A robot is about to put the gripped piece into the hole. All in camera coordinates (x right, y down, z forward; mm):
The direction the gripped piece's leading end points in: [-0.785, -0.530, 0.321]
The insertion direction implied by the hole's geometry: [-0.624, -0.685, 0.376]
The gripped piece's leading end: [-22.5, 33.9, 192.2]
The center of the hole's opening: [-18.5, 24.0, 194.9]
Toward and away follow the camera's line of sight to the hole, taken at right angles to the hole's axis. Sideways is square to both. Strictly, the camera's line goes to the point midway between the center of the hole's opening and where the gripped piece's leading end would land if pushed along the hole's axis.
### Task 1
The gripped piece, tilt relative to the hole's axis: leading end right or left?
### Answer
left
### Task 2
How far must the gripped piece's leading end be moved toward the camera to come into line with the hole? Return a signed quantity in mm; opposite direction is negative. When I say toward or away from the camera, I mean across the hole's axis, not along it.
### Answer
+1.0
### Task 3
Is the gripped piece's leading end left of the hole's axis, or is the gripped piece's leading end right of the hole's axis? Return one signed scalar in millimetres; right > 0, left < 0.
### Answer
-9.6
